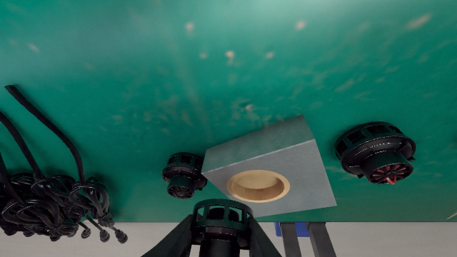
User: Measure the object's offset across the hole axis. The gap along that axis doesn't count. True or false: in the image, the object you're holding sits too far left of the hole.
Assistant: True

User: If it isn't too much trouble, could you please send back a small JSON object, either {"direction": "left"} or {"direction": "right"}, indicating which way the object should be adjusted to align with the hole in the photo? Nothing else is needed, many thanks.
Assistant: {"direction": "right"}

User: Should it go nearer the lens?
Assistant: No

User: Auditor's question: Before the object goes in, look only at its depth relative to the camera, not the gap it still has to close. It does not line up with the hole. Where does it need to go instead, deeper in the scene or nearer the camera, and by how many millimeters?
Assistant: Deeper in the scene, 5.7 mm
